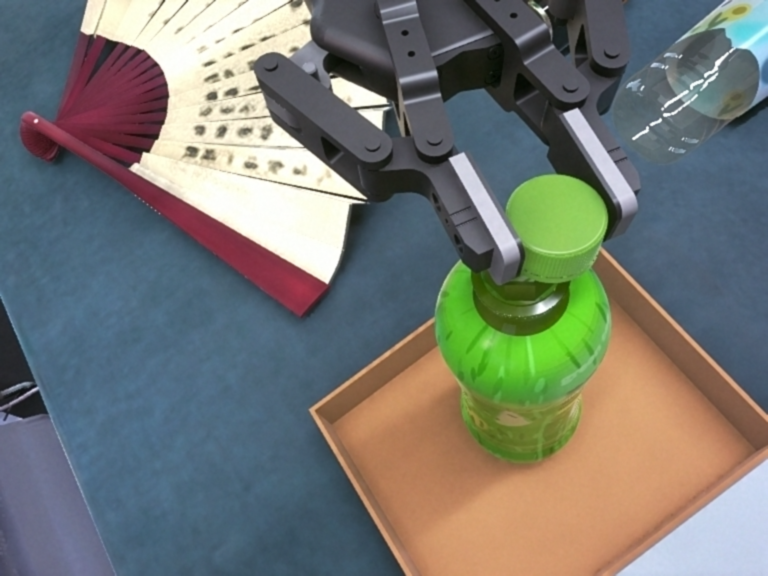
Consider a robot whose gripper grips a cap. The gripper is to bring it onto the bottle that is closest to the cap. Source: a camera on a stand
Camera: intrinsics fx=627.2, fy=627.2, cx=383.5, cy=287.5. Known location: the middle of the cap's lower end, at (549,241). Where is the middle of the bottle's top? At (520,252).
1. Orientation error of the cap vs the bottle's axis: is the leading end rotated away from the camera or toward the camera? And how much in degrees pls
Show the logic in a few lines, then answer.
If it were straight, the cap would be seen about 29° from end-on
It's seen about 32° from end-on
Its back end leans 32 - 29 = 3° away from the camera, so its leading end points toward the camera
Answer: Toward, 3°
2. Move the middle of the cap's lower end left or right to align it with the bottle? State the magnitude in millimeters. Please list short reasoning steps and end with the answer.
Leading end at (549,241), bottle at (520,252)
Gap along the axis ≈ 3.4 mm
Pushed straight on, it lands at (549,246)
Its miss has a component of 28.4 px right
Scale that way ≈ 3.2 px/mm
Offset = 28.4 / 3.2 = 8.9 mm
Answer: Left, 8.9 mm
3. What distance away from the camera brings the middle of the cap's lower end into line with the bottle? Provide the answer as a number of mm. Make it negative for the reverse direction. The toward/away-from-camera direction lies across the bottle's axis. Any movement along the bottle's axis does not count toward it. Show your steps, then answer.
Leading end at (549,241), bottle at (520,252)
Gap along the axis ≈ 3.4 mm
Pushed straight on, it lands at (549,246)
Its miss has a component of 7.5 px away from the camera
Scale that way ≈ 2.75 px/mm
Offset = 7.5 / 2.75 = 2.7 mm
Answer: -2.7
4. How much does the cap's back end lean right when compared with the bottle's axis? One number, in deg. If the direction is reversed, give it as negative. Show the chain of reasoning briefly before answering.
Leading end at (549,241)
10 mm back along its center line: (553,223)
If it were straight, that would be at (550,225)
The difference has a component of 3.0 px right
At about 3.43 px/mm, that's 3.0 / 3.43 = 0.9 mm
Its back end leans asin(0.9 / 10) = 5° that way, so its leading end points left
Answer: 5
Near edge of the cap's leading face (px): (548,283)
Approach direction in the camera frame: [0.19, 0.42, 0.89]
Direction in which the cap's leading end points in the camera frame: [0.10, 0.46, 0.88]
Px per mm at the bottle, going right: 3.2
